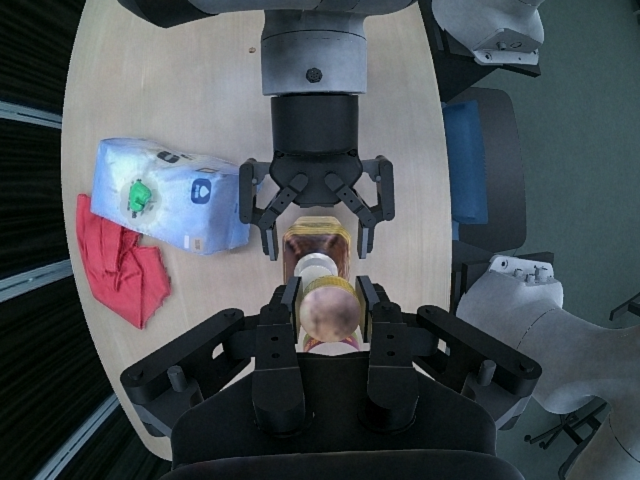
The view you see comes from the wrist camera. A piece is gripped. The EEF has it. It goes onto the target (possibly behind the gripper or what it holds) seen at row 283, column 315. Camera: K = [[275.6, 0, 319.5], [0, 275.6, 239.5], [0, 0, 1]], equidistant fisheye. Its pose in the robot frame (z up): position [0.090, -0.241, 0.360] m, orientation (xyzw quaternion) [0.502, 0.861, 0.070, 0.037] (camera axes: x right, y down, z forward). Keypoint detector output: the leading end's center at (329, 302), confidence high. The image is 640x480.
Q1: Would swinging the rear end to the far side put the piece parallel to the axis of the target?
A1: yes
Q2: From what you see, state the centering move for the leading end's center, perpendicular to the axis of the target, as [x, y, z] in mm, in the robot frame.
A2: [0.8, -8.7, 0.0]
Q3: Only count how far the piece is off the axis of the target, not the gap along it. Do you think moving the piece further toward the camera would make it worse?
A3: No
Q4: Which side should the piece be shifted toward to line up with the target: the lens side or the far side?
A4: the lens side
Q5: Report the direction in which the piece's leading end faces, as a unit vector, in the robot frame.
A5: [0.07, 0.07, -0.99]
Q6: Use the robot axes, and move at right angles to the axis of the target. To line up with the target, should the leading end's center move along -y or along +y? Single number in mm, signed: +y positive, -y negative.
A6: -9
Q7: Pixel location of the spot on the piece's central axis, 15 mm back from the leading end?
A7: (329, 310)
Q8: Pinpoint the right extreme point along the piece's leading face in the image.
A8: (357, 301)
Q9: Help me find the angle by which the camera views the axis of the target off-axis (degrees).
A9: 18
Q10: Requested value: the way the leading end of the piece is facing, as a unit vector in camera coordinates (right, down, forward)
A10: [0.02, -0.06, 1.00]
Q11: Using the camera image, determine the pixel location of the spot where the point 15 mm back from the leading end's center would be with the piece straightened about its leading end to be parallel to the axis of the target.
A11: (330, 313)
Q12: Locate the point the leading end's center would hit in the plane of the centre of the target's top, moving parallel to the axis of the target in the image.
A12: (328, 289)
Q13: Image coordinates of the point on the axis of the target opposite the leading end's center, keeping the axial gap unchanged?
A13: (315, 296)
